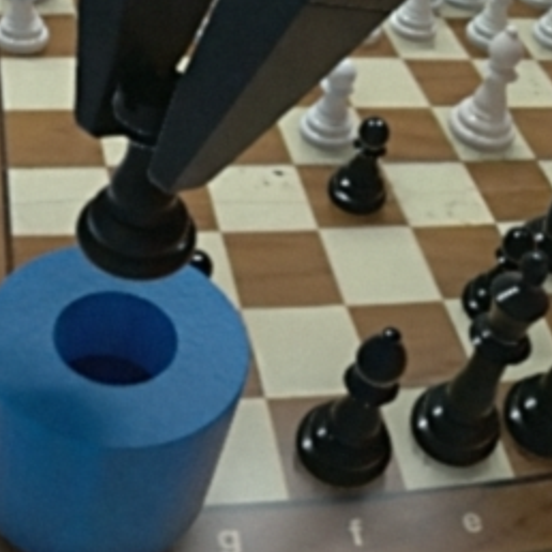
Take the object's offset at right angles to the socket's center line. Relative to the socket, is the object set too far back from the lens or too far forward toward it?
Too far forward toward the lens, 3 mm.

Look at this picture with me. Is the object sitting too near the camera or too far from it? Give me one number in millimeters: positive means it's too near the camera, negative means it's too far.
+3 mm
